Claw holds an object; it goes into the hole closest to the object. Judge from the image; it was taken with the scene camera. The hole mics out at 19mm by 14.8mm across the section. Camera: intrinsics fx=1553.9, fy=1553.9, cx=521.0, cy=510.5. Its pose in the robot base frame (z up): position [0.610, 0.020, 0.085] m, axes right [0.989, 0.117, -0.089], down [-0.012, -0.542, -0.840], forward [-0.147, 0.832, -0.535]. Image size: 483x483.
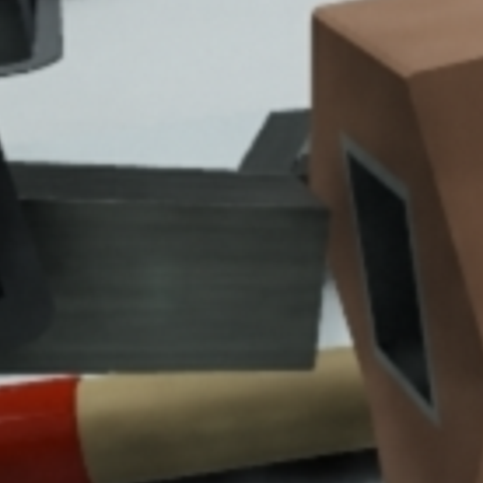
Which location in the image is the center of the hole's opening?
[389, 279]

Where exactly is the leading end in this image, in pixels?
[306, 270]

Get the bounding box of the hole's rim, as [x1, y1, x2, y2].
[346, 150, 433, 409]

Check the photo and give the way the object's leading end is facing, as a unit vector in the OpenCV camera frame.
[0.90, -0.06, 0.43]

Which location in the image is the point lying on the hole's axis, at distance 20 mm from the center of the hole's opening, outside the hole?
[163, 337]

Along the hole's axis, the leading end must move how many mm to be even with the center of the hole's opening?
5 mm

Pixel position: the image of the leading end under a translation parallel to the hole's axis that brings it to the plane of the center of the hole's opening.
[359, 257]

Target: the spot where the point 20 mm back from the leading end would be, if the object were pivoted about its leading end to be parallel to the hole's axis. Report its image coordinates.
[86, 326]

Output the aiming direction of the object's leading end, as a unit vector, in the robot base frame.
[0.83, 0.49, -0.26]

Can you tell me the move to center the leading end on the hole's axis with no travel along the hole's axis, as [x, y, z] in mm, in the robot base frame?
[4.3, -7.3, 1.0]

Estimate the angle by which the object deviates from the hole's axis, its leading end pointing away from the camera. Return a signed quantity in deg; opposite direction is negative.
6

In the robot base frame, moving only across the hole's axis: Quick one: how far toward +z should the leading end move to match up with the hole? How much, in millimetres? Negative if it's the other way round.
1

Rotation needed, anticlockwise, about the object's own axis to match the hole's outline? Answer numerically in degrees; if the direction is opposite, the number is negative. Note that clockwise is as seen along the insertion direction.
0

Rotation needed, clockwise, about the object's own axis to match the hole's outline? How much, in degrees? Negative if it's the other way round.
0

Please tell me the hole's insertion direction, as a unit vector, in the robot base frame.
[0.86, 0.51, 0.00]

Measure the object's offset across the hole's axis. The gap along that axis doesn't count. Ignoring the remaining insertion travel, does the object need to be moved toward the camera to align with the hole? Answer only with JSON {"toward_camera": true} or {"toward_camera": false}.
{"toward_camera": true}

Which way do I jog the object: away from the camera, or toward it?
toward
